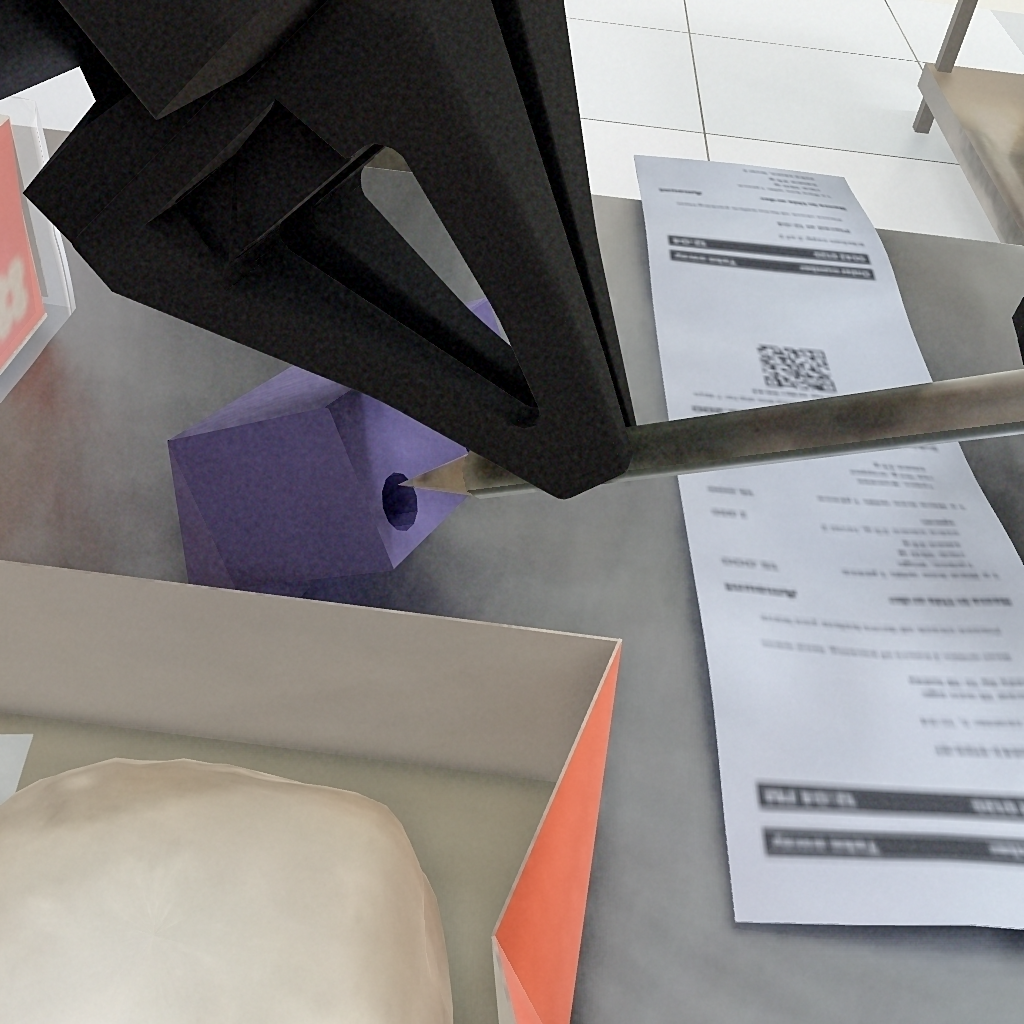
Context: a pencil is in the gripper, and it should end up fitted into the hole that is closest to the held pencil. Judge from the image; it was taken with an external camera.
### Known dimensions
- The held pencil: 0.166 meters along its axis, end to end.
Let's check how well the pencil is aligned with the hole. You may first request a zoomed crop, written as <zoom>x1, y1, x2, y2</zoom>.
<zoom>340, 390, 570, 620</zoom>
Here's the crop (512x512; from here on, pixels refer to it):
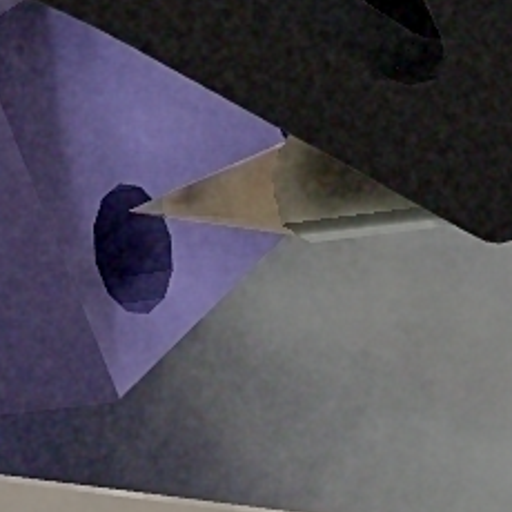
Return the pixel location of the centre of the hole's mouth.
(133, 248)
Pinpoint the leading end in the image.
(127, 211)
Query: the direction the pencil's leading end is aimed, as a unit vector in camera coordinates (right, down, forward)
[-0.86, 0.10, 0.50]
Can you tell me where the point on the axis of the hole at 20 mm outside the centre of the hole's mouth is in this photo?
(346, 216)
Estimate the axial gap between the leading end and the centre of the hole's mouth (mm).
1.1
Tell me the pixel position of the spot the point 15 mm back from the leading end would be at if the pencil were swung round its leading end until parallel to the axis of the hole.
(286, 185)
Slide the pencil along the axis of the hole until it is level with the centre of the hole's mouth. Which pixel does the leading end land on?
(116, 212)
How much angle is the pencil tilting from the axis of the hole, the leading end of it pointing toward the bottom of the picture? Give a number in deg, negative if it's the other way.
-1.2
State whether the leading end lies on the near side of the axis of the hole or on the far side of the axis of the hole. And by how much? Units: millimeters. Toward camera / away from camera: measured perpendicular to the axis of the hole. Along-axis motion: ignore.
1.5 mm to the near side
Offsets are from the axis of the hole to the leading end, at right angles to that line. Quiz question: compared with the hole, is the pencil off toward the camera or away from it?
Toward it
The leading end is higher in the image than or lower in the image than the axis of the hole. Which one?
Higher
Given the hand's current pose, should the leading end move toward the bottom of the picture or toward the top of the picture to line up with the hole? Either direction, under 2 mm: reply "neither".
Down
